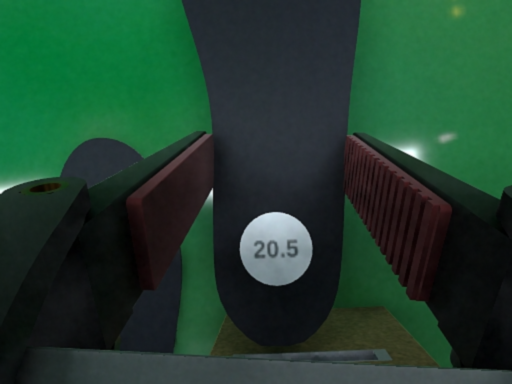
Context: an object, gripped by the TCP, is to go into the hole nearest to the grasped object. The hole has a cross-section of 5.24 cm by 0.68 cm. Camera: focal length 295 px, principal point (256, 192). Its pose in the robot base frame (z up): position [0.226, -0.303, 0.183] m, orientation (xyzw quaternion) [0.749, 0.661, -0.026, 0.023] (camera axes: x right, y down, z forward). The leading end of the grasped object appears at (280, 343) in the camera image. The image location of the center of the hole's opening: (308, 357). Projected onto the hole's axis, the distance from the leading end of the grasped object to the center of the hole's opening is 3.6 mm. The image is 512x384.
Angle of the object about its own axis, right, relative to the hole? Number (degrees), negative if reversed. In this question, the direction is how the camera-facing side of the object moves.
1
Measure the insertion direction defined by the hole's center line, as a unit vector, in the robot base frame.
[1.00, -0.05, 0.00]
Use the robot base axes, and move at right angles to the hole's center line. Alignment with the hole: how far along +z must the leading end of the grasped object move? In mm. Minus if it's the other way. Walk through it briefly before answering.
Move right ≈ 10.9 mm, along [0.05, 1.00, 0.02]
Move farther from the camera ≈ -4.4 mm, along [0.00, 0.02, -1.00]
z: 10.9 × 0.02 + -4.4 × -1.0 = 4.6 mm
=> 4.6
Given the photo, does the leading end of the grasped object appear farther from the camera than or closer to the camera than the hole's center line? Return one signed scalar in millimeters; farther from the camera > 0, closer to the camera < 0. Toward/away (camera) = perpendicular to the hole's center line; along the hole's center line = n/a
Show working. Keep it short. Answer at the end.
Leading end at (280, 343), hole at (308, 357)
Gap along the axis ≈ 3.6 mm
Pushed straight in, it lands at (281, 351)
Its miss has a component of 5.9 px farther from the camera
Scale that way ≈ 1.35 px/mm
Offset = 5.9 / 1.35 = 4.4 mm
=> 4.4
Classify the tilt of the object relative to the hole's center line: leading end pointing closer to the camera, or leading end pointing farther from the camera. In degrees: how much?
1 degree farther
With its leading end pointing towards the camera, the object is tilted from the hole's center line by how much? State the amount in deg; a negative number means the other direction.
-1
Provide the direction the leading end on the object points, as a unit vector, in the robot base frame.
[1.00, -0.06, -0.02]
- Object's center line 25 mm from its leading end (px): (276, 284)
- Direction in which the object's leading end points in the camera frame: [0.07, 1.00, 0.02]
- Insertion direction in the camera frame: [0.07, 1.00, -0.01]
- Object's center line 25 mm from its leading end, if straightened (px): (276, 283)
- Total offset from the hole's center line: 11.8 mm
